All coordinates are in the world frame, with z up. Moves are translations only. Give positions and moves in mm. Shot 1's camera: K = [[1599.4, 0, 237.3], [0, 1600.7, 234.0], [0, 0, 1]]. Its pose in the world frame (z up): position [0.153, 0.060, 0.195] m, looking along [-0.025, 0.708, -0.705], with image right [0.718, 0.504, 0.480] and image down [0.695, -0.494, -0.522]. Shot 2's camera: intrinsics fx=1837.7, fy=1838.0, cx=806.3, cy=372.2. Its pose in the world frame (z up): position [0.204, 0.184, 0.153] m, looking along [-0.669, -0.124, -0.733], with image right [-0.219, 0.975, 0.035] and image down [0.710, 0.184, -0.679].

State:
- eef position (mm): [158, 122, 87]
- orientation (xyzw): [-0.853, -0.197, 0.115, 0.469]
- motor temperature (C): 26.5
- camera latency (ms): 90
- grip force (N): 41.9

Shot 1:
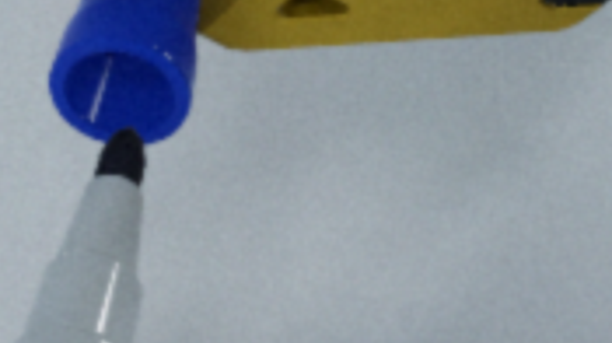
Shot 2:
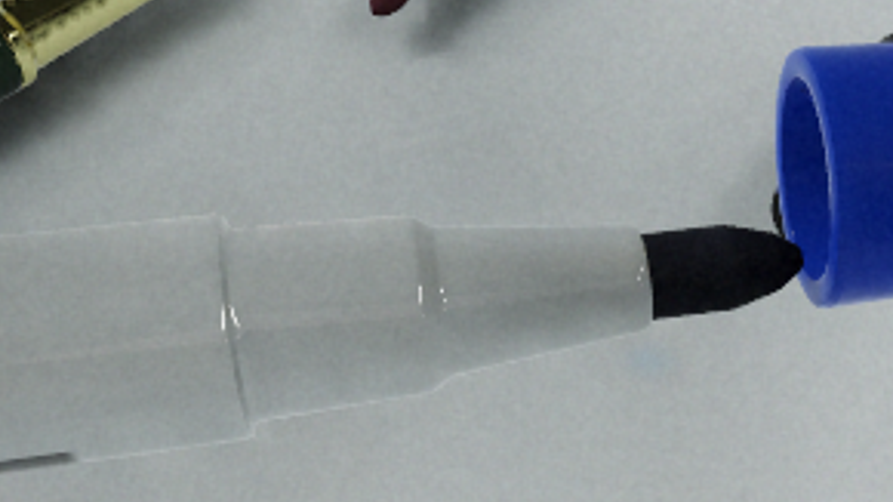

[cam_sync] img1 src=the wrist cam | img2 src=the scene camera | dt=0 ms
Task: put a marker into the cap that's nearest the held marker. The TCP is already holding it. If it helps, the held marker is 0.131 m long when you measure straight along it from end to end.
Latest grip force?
41.9 N
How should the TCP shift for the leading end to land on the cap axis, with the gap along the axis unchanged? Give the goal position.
[155, 121, 90]
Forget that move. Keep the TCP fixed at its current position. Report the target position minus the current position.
[0, 0, 0]
